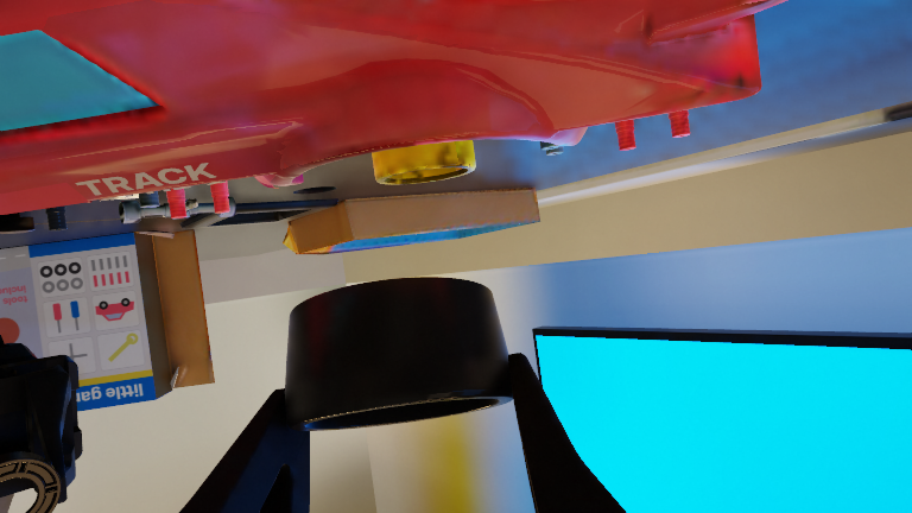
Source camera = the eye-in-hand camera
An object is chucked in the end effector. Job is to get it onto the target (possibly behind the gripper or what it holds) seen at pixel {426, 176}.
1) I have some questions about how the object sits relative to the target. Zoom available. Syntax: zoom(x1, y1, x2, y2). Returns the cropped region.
zoom(240, 153, 600, 513)
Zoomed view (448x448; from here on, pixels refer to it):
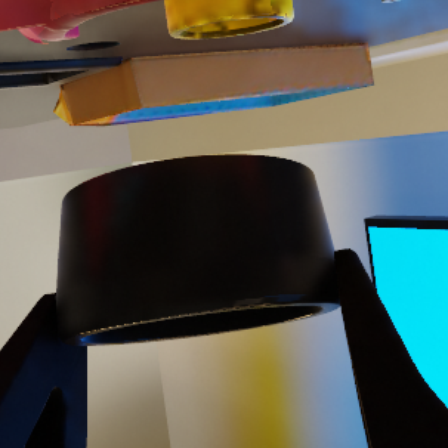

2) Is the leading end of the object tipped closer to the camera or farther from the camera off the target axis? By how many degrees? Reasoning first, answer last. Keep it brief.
If it were straight, the object would be seen about 94° from end-on
It's seen about 75° from end-on
Its rear end leans 94 - 75 = 19° closer to the camera, so its leading end points farther from the camera
So: Farther, 19 deg

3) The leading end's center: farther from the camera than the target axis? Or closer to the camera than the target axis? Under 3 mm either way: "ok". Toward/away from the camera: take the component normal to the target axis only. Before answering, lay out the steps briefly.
Leading end at (190, 192), target at (232, 28)
Gap along the axis ≈ 26.0 mm
Pushed straight on, it lands at (171, 47)
Its miss has a component of 10.8 px farther from the camera
Scale that way ≈ 0.79 px/mm
Offset = 10.8 / 0.79 = 13.7 mm
So: Farther

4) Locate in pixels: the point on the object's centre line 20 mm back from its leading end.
(202, 307)

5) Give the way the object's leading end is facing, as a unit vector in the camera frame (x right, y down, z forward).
[-0.13, -0.94, 0.32]

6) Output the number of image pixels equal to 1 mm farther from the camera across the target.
0.9
